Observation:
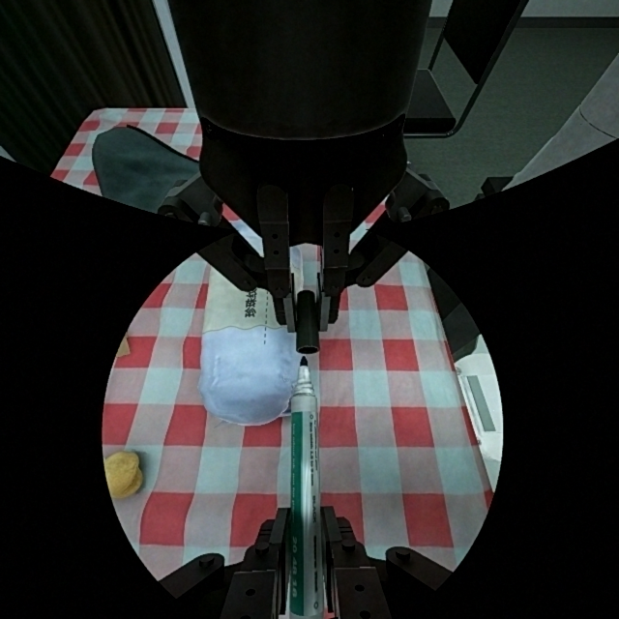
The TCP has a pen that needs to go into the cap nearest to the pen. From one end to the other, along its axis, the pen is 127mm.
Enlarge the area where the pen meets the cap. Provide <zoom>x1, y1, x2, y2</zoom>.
<zoom>240, 310, 340, 410</zoom>
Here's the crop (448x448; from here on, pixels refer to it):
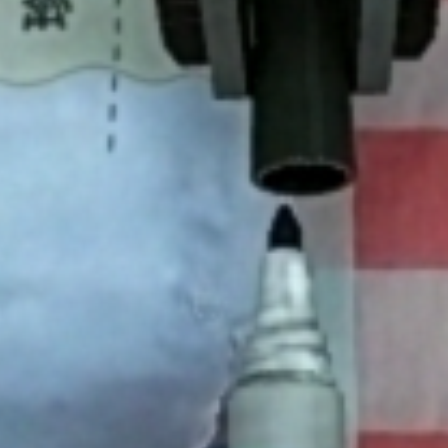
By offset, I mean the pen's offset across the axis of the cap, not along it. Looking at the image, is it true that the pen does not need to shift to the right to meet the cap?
No
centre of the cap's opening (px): (304,179)
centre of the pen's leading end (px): (284,205)
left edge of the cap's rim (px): (261,181)
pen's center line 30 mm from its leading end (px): (287,419)
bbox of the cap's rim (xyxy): [262, 163, 347, 193]
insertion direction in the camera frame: [-0.04, -0.88, 0.47]
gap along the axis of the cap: 3.9 mm
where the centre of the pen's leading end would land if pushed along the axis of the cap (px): (284,180)
